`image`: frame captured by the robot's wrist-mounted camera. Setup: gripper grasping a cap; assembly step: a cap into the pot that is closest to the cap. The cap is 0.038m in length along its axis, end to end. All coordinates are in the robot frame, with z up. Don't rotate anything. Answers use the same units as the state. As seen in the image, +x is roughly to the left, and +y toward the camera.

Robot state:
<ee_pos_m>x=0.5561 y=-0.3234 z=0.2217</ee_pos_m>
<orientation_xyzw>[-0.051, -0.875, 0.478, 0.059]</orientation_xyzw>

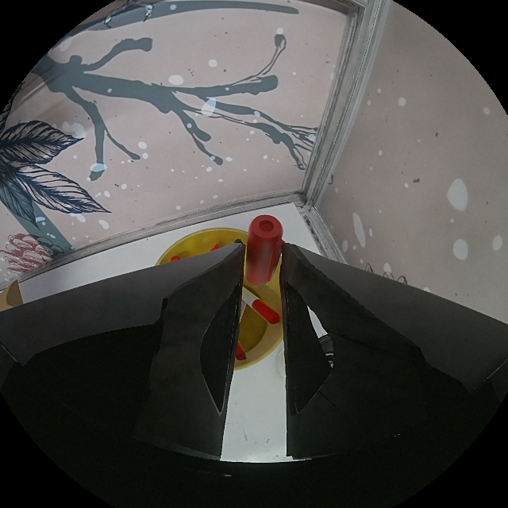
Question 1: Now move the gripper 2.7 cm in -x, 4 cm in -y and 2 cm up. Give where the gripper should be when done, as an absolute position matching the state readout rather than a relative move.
x=0.5291 y=-0.3634 z=0.2417
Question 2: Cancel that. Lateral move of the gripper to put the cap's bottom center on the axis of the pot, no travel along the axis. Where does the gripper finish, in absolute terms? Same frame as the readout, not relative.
x=0.5820 y=-0.3314 z=0.2217
